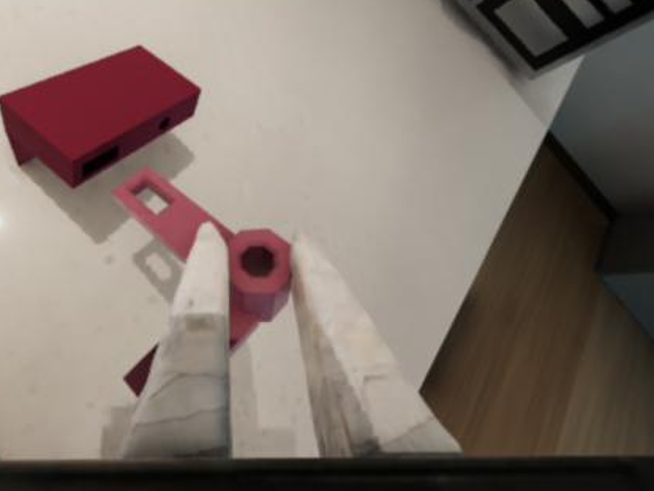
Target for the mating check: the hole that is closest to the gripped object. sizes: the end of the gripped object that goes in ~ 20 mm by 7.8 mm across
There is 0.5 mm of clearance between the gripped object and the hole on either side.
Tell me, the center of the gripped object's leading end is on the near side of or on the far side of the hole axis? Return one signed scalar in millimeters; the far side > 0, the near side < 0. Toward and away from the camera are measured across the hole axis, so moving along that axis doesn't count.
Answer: -0.4

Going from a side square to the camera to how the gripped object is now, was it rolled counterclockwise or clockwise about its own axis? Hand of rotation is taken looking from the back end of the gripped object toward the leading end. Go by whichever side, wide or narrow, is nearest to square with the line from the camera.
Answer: clockwise

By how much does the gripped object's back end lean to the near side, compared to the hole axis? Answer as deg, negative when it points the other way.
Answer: 15

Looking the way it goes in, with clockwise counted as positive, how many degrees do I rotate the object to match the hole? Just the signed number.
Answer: +14

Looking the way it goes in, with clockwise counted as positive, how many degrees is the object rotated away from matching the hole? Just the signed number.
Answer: -14
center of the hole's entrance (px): (101, 160)
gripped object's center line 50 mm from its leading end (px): (211, 251)
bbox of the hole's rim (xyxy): [82, 144, 119, 178]
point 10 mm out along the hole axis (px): (116, 174)
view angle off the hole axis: 61°
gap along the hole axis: 18.4 mm
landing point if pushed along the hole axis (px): (102, 159)
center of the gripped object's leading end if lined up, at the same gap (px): (130, 185)
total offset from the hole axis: 1.0 mm
